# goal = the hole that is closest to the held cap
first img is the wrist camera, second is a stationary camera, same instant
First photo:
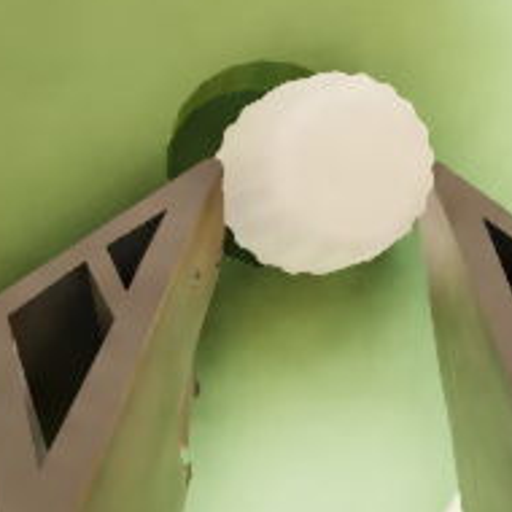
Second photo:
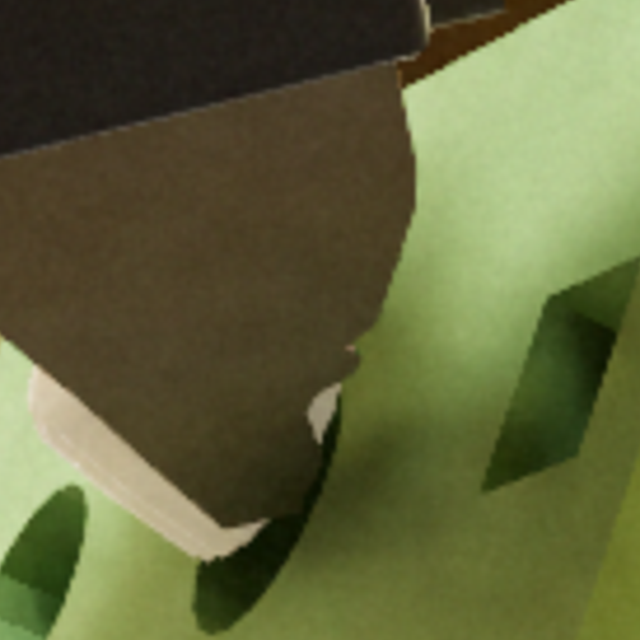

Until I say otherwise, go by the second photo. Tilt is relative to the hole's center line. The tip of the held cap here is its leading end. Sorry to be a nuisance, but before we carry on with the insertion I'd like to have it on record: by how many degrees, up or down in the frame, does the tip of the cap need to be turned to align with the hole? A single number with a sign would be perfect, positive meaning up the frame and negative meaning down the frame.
+6°
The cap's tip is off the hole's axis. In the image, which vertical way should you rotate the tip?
Up
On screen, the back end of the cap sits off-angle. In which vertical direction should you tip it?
Down
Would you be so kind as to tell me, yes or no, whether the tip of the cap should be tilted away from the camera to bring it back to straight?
No
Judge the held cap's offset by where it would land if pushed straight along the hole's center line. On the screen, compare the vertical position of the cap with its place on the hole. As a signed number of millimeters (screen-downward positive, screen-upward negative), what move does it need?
+2.8 mm
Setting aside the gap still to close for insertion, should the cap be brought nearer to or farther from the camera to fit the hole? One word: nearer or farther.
nearer
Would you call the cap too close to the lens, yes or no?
No
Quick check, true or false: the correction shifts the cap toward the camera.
True
